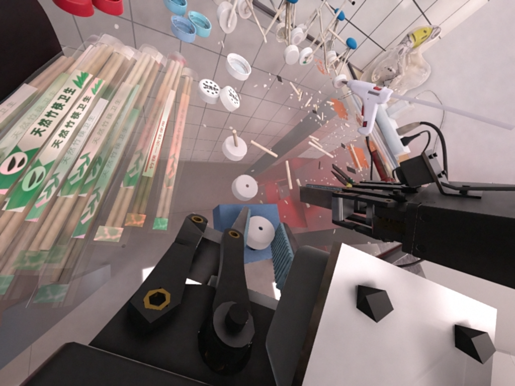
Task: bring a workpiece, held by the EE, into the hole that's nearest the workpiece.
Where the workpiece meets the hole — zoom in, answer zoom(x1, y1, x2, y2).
zoom(230, 190, 330, 290)
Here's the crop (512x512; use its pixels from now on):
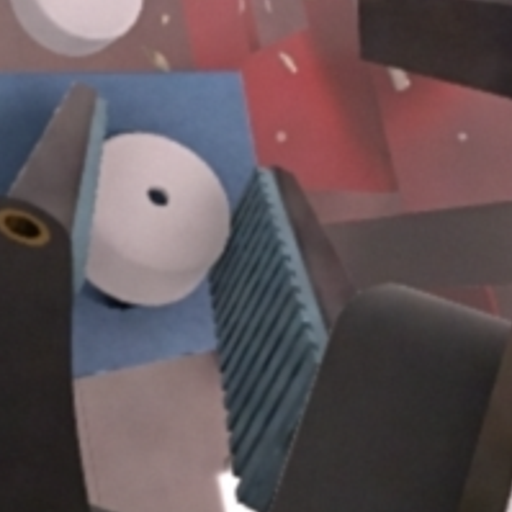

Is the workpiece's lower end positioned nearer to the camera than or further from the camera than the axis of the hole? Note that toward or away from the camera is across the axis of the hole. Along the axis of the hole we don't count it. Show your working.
Leading end at (136, 229), hole at (128, 217)
Gap along the axis ≈ 6.6 mm
Pushed straight in, it lands at (120, 232)
Its miss has a component of 11.1 px nearer to the camera
Scale that way ≈ 4.46 px/mm
Offset = 11.1 / 4.46 = 2.5 mm
So: nearer

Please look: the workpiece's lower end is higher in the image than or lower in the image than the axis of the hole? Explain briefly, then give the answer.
Leading end at (136, 229), hole at (128, 217)
Gap along the axis ≈ 6.6 mm
Pushed straight in, it lands at (120, 232)
Its miss has a component of 13.5 px toward the bottom of the picture
Scale that way ≈ 5.22 px/mm
Offset = 13.5 / 5.22 = 2.6 mm
So: lower
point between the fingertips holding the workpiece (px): (160, 188)
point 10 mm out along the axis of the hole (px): (153, 211)
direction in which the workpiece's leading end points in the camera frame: [-0.36, 0.69, 0.63]
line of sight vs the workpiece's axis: 38°
